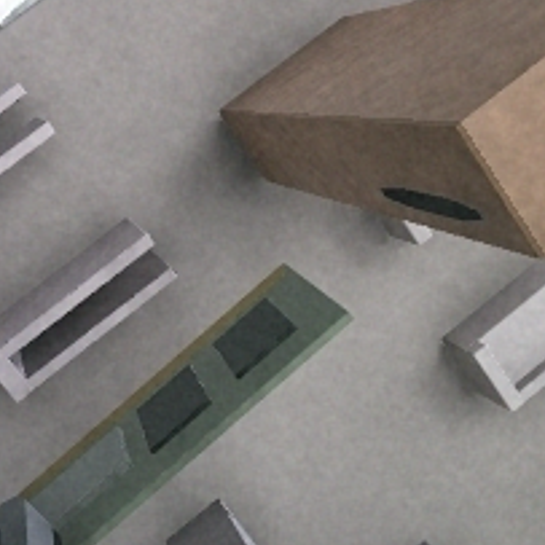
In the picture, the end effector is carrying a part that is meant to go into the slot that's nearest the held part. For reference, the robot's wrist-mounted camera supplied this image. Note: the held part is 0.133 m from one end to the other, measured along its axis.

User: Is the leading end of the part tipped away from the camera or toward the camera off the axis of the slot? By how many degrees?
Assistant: Toward, 6 degrees
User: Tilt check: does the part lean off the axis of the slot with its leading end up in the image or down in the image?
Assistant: Up
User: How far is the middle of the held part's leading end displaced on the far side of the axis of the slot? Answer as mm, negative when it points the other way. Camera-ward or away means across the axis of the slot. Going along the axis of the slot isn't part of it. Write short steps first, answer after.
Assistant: Leading end at (316, 287), slot at (426, 202)
Gap along the axis ≈ 20.4 mm
Pushed straight in, it lands at (432, 196)
Its miss has a component of 9.3 px toward the camera
Scale that way ≈ 2.49 px/mm
Offset = 9.3 / 2.49 = 3.7 mm
So: -3.7
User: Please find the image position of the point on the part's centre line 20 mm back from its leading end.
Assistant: (203, 385)
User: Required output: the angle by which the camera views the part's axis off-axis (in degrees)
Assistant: 85 degrees
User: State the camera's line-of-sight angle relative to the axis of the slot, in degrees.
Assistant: 71 degrees
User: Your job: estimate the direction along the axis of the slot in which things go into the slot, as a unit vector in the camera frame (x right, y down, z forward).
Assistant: [0.80, -0.60, 0.07]
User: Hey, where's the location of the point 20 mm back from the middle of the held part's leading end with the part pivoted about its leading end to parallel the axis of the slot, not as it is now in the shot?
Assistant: (198, 379)
